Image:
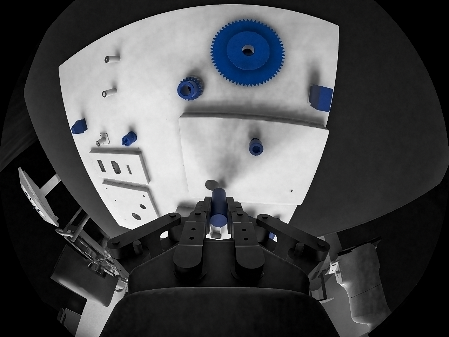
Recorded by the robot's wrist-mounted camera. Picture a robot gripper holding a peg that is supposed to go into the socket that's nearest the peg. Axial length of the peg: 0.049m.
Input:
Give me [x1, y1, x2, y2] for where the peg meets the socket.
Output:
[160, 170, 260, 270]
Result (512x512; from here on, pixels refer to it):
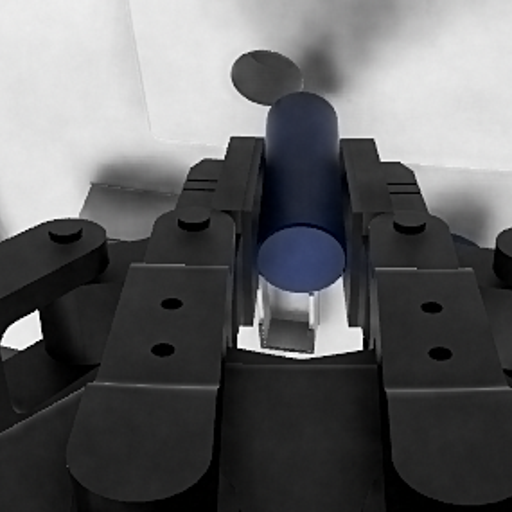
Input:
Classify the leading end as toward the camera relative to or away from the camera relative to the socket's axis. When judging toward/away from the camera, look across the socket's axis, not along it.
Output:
away
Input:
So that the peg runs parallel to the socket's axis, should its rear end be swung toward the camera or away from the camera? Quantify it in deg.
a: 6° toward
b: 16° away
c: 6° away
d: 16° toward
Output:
b
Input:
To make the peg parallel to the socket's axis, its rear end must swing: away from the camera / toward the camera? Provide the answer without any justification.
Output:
away
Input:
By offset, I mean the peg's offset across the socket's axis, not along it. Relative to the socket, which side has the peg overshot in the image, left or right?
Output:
Right
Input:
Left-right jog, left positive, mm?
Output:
10.1 mm
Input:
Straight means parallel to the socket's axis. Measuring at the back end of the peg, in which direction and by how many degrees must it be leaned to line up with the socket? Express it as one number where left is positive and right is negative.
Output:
+5°
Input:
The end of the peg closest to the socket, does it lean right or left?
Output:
It leans left.
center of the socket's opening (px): x=266, y=79
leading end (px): x=302, y=122
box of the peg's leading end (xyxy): [266, 90, 337, 152]
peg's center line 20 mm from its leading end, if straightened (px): x=289, y=188
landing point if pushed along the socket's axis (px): x=306, y=99
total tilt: 16°
